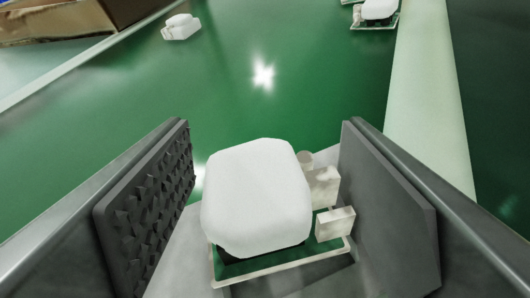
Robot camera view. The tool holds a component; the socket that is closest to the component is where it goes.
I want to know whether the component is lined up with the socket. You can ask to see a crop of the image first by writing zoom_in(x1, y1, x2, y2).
zoom_in(170, 18, 450, 298)
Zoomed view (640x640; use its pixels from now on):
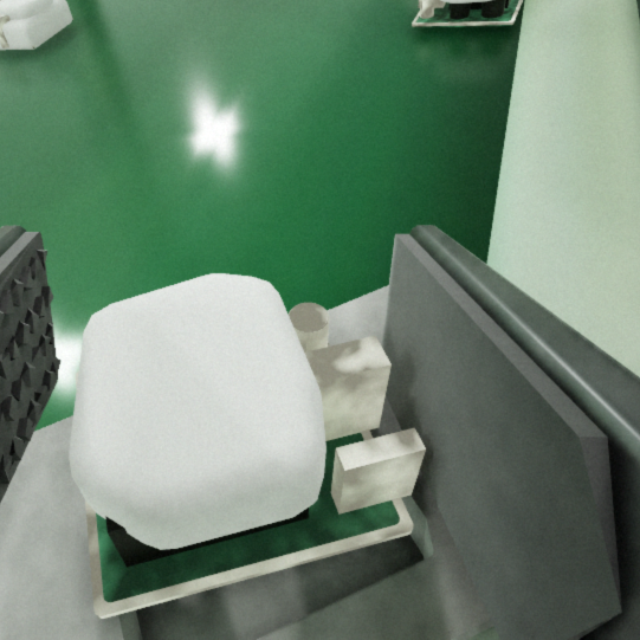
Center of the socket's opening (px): (241, 492)
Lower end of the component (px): (229, 445)
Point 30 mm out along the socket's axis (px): (197, 368)
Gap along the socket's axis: 9 mm
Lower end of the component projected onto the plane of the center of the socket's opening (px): (239, 475)

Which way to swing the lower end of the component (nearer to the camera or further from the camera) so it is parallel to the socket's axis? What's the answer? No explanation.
Nearer

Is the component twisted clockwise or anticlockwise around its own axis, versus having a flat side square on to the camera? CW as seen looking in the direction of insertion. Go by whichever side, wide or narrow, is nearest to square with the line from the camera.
Anticlockwise

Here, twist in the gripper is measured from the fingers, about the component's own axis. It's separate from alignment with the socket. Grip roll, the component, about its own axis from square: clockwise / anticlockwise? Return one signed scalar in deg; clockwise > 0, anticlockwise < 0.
-13

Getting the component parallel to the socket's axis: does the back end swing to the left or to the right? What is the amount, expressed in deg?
5° left

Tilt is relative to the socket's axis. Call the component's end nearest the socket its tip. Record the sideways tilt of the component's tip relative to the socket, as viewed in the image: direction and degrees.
Left, 5°

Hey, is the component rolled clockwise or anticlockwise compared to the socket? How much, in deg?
7° clockwise

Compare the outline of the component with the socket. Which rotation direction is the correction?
Counterclockwise

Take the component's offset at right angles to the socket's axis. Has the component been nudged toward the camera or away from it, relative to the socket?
Away from it
